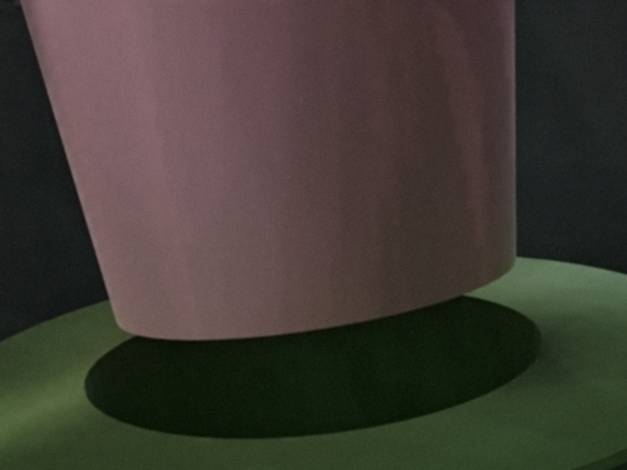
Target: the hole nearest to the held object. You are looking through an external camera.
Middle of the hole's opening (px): (308, 351)
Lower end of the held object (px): (312, 284)
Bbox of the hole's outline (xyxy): [83, 288, 541, 438]
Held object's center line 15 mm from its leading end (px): (291, 149)
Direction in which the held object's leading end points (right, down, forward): [0.17, 0.95, 0.26]
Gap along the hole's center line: 7.1 mm
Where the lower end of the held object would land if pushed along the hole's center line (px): (318, 345)
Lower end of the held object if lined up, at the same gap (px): (302, 290)
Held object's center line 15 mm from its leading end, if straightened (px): (298, 149)
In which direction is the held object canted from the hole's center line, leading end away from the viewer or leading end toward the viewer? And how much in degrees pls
4 deg toward
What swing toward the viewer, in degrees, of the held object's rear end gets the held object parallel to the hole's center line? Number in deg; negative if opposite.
+4
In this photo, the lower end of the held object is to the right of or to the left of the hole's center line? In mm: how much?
1.2 mm right
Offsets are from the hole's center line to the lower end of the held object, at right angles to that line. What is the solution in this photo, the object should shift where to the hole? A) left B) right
A
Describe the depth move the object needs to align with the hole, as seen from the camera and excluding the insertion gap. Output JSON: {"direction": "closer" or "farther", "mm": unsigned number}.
{"direction": "closer", "mm": 1.8}
